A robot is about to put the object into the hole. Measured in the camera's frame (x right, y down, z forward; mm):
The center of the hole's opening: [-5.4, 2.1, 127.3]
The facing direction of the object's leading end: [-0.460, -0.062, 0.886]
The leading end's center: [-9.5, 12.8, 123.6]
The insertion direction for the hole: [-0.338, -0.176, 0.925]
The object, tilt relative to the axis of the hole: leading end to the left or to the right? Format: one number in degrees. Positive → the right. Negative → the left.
-7.8

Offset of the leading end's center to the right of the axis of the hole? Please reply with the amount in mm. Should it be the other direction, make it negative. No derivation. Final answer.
-5.7

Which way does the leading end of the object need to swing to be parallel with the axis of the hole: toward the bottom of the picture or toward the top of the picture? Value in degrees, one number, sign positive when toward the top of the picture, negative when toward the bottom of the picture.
6.0

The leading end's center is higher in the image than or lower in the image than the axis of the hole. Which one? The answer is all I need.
lower
